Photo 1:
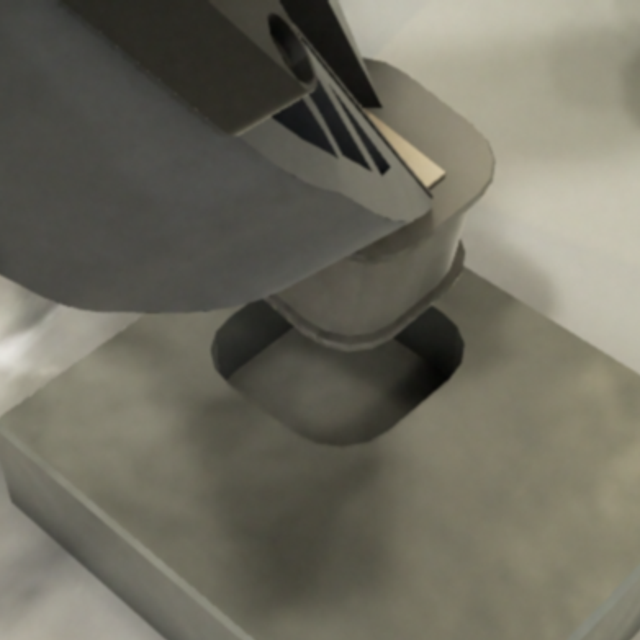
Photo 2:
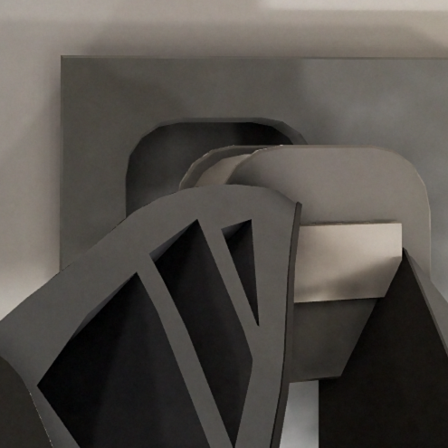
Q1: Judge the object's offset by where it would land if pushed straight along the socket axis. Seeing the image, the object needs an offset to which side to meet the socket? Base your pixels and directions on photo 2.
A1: The left
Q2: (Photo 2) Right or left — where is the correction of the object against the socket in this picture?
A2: Left
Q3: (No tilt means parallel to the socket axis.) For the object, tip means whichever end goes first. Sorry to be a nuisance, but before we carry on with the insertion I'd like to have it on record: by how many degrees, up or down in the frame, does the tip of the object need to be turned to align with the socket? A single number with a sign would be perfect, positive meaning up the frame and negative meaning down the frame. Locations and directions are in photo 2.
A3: -2°
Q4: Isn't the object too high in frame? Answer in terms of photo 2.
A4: No
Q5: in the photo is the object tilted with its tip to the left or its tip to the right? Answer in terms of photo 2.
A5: left
